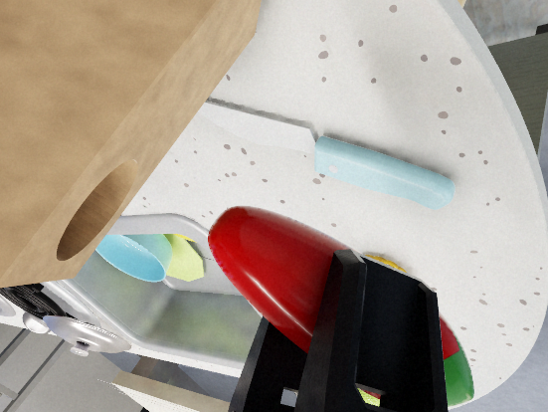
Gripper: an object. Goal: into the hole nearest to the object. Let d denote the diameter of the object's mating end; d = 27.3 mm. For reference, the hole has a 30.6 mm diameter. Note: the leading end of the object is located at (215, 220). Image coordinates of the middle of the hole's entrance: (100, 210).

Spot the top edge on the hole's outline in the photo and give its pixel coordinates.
(136, 161)

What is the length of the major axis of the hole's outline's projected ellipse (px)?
126 px

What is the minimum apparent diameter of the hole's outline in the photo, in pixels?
32 px

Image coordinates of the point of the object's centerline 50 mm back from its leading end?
(372, 328)

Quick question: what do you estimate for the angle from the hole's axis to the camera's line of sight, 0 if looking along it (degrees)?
76°

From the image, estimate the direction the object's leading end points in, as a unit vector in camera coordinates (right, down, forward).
[-0.78, -0.57, -0.27]

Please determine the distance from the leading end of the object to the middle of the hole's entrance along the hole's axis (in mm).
25.2 mm

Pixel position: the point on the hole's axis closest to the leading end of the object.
(186, 265)

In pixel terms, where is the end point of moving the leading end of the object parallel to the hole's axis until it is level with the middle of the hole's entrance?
(121, 157)

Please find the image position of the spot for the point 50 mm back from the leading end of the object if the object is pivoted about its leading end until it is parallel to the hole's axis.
(381, 330)

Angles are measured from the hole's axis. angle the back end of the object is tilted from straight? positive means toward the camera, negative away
-7°

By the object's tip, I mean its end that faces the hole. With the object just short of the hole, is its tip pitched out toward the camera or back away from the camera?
Out toward the camera

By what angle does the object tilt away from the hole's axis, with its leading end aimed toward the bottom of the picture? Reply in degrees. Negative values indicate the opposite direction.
-1

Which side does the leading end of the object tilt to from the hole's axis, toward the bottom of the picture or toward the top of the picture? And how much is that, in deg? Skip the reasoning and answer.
up, 1°

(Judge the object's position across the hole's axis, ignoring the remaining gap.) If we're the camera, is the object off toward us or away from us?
toward us

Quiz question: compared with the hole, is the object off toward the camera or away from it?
Toward it

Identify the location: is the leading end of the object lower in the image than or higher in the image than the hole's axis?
higher

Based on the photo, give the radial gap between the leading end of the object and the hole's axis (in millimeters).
18.0 mm
